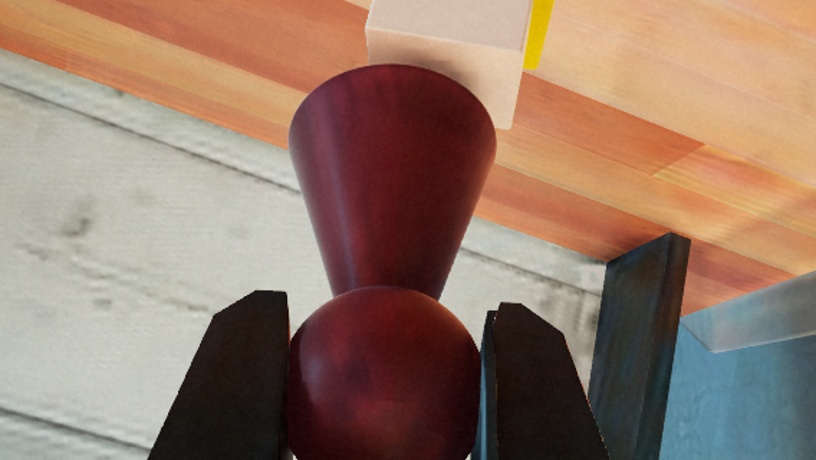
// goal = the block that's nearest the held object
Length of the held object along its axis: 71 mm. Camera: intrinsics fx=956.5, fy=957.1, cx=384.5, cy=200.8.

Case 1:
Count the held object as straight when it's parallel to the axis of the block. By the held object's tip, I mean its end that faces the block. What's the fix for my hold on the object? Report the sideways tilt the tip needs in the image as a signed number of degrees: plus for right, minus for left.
9°
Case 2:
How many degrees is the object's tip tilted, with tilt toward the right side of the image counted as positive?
-9°
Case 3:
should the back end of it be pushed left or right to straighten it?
left
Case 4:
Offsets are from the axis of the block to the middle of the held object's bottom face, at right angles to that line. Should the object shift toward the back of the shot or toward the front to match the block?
Toward the front
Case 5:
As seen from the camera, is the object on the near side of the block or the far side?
far
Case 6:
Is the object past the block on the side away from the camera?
Yes
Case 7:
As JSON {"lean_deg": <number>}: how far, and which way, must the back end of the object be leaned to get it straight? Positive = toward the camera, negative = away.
{"lean_deg": -21}
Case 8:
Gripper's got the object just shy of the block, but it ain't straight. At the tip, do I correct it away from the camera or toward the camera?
Toward
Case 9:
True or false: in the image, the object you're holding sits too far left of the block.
True
